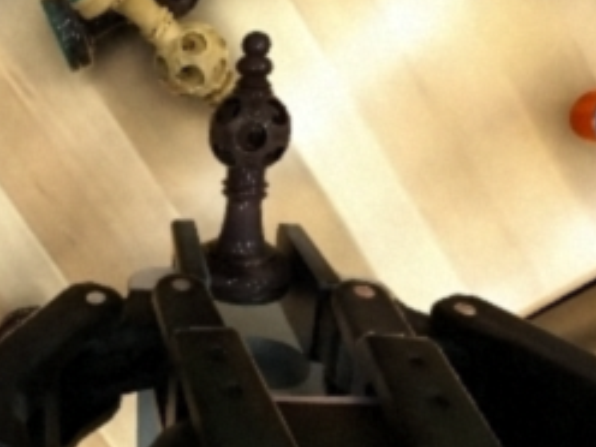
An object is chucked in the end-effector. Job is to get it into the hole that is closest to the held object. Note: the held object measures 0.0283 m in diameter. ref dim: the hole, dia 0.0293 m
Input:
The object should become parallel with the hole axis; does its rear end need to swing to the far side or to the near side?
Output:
Far side
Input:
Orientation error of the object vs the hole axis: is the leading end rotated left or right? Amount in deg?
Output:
Left, 1°
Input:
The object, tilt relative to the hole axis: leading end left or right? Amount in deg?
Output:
Left, 1°
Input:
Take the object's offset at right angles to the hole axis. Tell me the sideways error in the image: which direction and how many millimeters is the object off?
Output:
Left, 7 mm
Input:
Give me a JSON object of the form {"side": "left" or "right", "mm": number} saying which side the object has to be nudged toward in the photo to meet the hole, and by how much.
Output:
{"side": "right", "mm": 7}
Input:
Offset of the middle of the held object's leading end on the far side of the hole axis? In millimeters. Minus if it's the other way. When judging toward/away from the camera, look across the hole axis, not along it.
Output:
-7
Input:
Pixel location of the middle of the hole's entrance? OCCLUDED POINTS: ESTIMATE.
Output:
(259, 360)
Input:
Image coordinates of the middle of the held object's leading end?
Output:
(238, 282)
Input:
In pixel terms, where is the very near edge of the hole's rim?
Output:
(259, 389)
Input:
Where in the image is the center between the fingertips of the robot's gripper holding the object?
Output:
(233, 249)
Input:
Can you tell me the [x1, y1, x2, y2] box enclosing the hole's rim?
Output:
[209, 336, 311, 389]
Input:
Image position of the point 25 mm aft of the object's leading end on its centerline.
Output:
(243, 197)
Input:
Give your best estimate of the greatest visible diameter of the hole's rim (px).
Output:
103 px
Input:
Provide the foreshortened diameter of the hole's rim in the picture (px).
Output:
51 px
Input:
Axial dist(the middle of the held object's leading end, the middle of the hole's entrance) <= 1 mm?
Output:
No
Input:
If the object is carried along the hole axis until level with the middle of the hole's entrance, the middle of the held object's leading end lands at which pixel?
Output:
(234, 369)
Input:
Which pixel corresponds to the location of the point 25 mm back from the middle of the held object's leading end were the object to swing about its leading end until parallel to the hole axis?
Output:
(241, 196)
